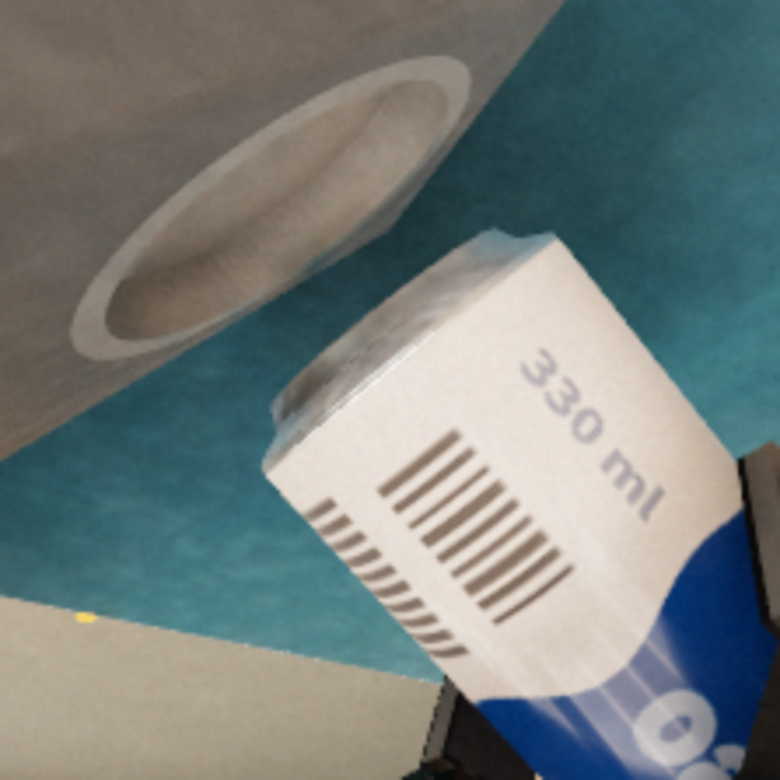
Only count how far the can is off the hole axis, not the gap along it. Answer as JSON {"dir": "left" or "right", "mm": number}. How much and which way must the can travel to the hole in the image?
{"dir": "left", "mm": 1.1}
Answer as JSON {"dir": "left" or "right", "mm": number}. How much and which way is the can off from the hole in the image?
{"dir": "right", "mm": 1.1}
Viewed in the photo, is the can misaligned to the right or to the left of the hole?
Right
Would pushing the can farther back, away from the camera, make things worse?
Yes
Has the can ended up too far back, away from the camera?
Yes
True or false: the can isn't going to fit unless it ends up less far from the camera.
True
